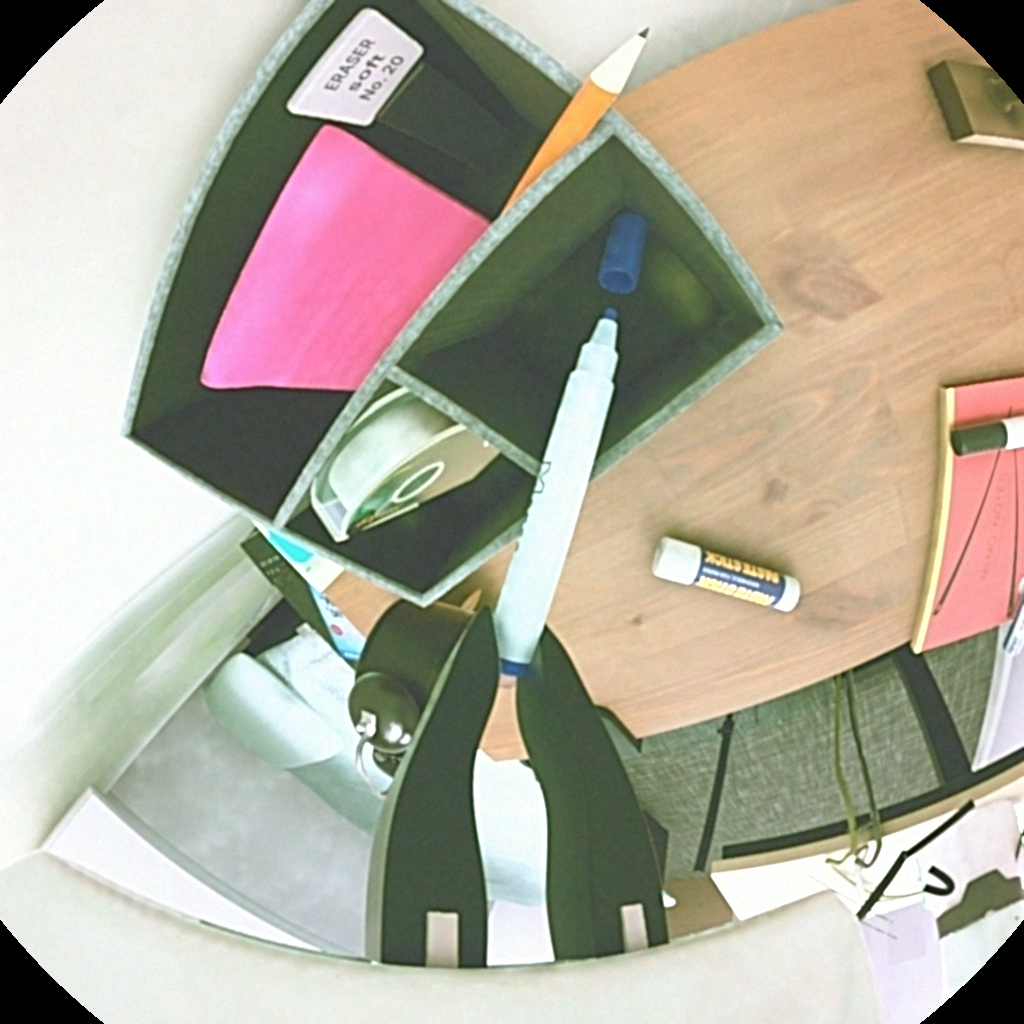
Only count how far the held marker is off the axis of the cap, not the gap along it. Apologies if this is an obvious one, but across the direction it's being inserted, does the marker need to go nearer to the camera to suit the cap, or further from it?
further
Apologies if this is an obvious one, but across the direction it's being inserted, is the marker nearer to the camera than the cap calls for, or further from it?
nearer
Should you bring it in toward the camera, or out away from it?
Out away from it
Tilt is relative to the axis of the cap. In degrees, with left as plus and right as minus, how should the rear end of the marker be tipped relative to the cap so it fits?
-2°
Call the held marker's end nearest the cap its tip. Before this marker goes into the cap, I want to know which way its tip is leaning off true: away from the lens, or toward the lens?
Toward the lens
